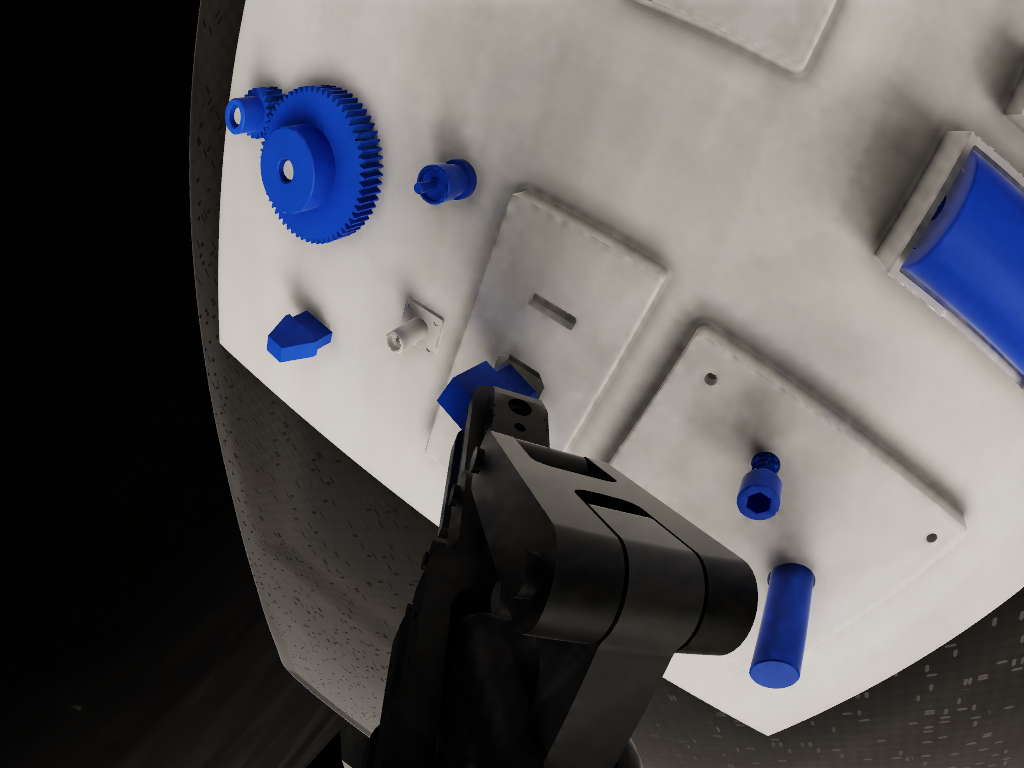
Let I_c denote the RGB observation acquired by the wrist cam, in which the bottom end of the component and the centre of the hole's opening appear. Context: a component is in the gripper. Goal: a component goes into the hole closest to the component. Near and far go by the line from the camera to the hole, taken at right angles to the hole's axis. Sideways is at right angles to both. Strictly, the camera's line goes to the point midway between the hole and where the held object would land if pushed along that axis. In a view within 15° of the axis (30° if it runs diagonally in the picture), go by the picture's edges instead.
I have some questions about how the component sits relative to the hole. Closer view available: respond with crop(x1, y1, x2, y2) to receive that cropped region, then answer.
crop(460, 310, 570, 420)
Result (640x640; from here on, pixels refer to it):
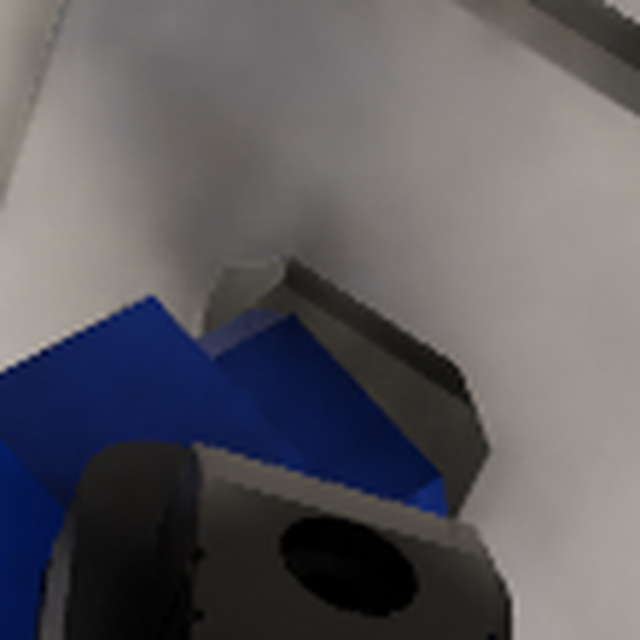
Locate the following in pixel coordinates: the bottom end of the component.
(332, 434)
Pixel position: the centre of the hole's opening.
(344, 381)
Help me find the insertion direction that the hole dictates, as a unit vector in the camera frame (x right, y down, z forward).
[0.49, -0.43, 0.76]
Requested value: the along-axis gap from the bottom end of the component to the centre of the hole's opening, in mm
1 mm
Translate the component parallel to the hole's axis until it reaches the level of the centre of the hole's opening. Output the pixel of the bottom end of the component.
(344, 423)
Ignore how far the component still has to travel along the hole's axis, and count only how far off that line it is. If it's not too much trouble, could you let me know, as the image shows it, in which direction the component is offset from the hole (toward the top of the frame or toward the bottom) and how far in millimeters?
Toward the bottom of the frame, 2 mm
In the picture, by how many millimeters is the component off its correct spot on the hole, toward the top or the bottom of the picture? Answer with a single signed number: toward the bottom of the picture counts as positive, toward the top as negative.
+2 mm
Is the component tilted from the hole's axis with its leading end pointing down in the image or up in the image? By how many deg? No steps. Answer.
down, 7°
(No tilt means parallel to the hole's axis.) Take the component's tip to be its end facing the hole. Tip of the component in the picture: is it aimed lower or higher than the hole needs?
lower
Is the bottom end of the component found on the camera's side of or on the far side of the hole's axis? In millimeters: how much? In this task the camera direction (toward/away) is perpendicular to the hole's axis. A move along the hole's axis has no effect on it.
far side, 2 mm
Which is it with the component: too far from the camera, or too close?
Too far from the camera, 2 mm.
